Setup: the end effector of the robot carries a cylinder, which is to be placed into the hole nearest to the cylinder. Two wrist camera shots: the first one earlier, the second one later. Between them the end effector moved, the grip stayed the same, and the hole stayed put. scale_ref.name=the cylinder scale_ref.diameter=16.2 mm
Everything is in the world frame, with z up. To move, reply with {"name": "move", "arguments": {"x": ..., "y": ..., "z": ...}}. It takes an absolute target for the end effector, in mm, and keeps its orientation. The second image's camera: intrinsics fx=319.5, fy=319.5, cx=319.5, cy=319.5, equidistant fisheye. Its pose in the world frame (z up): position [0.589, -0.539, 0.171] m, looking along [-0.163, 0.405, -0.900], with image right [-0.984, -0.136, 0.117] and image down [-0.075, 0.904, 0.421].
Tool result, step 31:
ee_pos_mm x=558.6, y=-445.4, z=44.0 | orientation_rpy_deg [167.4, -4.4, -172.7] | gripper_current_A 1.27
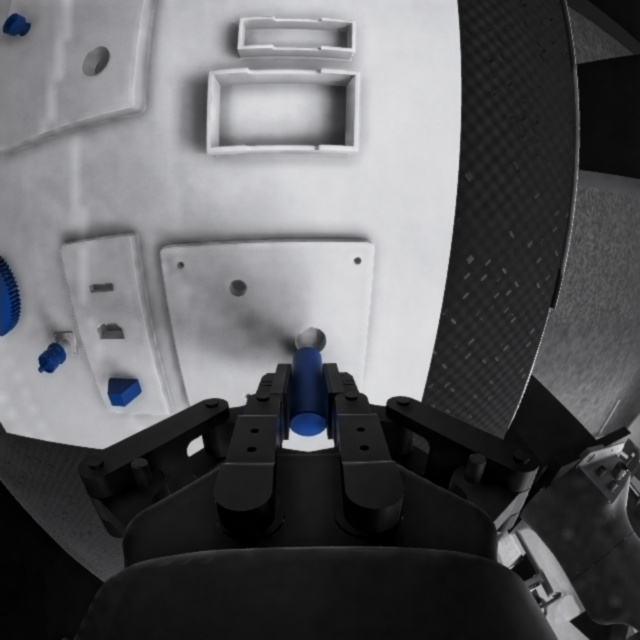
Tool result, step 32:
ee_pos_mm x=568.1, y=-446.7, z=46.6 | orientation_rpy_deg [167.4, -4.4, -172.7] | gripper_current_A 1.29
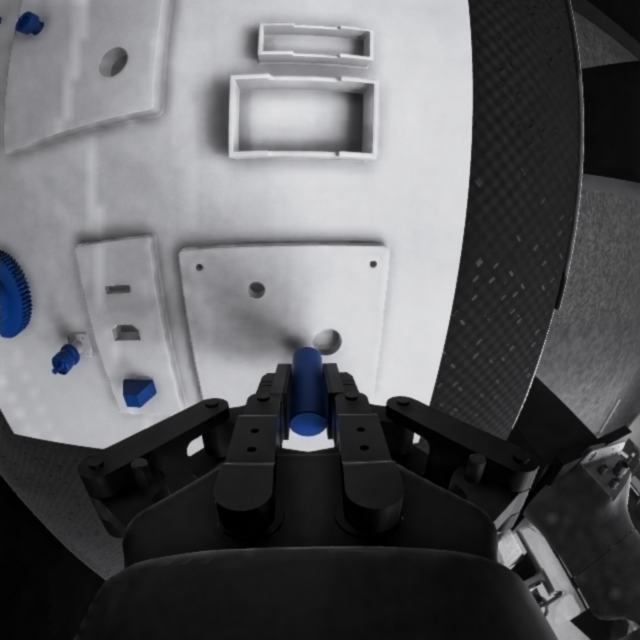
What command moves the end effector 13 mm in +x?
{"name": "move", "arguments": {"x": 581.1, "y": -446.7, "z": 46.6}}
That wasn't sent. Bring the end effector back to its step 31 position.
{"name": "move", "arguments": {"x": 558.6, "y": -445.4, "z": 44.0}}
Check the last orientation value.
[167.4, -4.4, -172.7]
